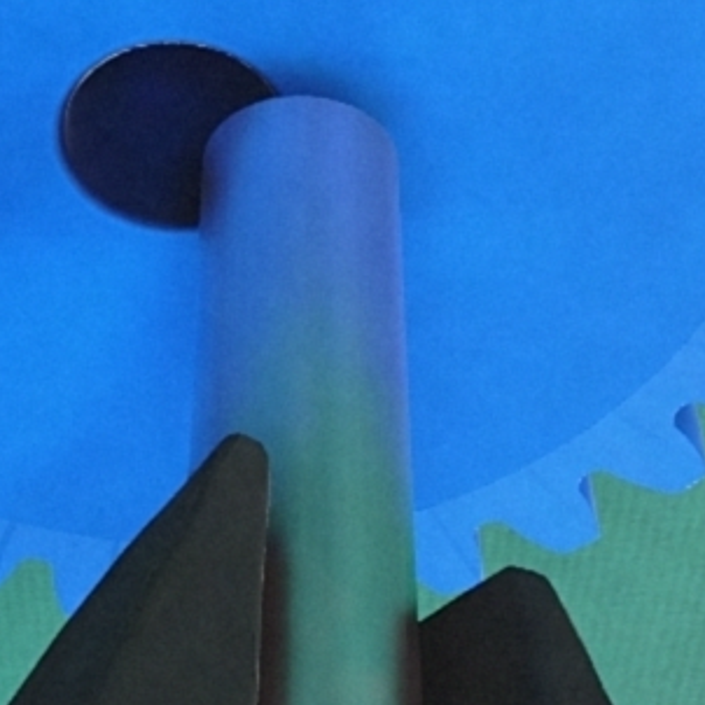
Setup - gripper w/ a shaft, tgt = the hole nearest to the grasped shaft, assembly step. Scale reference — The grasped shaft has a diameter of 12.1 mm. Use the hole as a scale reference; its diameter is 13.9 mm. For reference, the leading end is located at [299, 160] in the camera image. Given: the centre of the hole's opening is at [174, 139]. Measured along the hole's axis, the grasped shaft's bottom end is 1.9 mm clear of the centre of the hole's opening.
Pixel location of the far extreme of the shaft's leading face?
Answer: [296, 224]
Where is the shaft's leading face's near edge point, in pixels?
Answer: [304, 91]
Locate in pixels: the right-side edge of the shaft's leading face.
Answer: [397, 162]
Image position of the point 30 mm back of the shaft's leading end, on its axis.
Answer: [299, 581]
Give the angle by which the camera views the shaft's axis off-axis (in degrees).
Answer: 47 degrees
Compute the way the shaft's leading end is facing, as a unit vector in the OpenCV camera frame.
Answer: [0.05, -0.76, 0.65]
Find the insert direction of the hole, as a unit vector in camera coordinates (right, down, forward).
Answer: [0.04, -0.64, 0.77]
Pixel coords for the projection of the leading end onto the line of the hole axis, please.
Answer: [173, 157]
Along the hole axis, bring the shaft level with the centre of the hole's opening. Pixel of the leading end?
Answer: [299, 142]
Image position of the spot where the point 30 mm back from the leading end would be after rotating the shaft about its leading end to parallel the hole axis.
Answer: [306, 523]
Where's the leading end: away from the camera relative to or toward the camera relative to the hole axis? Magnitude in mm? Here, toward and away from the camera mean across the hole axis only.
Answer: 0 mm
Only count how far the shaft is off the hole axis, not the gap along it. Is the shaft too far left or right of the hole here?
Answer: right
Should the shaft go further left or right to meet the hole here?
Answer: left
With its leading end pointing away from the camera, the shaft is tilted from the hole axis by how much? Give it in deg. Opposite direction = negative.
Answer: -9
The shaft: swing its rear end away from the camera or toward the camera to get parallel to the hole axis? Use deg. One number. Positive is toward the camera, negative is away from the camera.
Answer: +9
